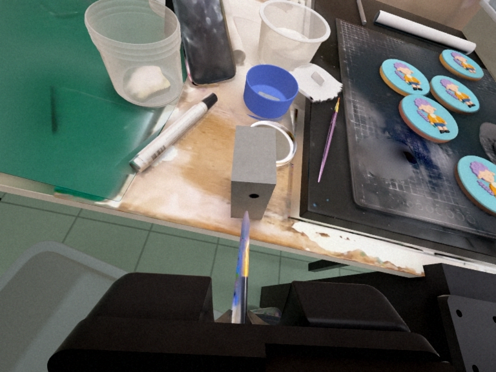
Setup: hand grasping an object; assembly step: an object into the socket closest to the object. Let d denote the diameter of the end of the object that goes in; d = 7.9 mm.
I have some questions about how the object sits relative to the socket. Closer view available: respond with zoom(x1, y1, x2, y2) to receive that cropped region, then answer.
zoom(200, 150, 300, 250)
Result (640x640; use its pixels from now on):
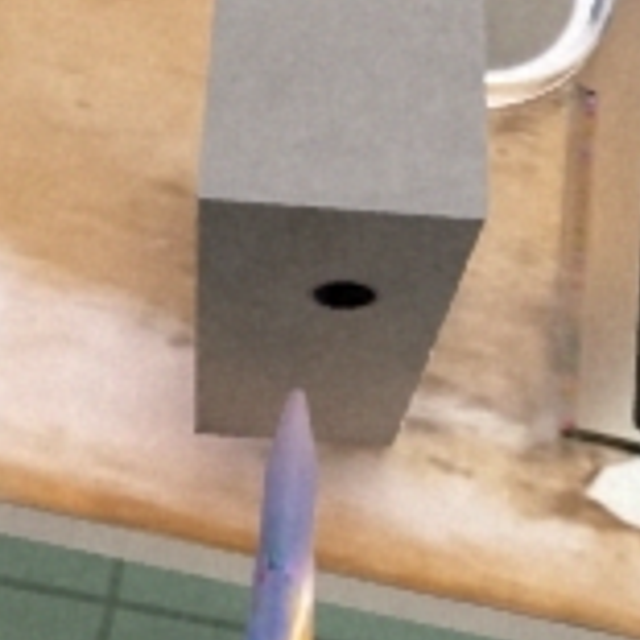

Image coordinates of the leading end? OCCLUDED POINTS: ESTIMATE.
(296, 392)

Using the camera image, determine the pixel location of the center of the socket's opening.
(343, 295)

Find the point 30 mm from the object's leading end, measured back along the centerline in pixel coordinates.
(279, 629)

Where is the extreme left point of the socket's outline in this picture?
(311, 294)

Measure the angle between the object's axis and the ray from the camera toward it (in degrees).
69 degrees

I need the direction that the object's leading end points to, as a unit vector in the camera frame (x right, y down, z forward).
[0.06, -0.88, 0.46]

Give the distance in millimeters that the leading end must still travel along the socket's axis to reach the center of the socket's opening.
14.0 mm

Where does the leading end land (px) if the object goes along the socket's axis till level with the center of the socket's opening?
(301, 294)

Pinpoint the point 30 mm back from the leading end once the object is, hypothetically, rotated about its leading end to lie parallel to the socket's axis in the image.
(285, 629)

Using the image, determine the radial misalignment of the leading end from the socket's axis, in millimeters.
5.6 mm
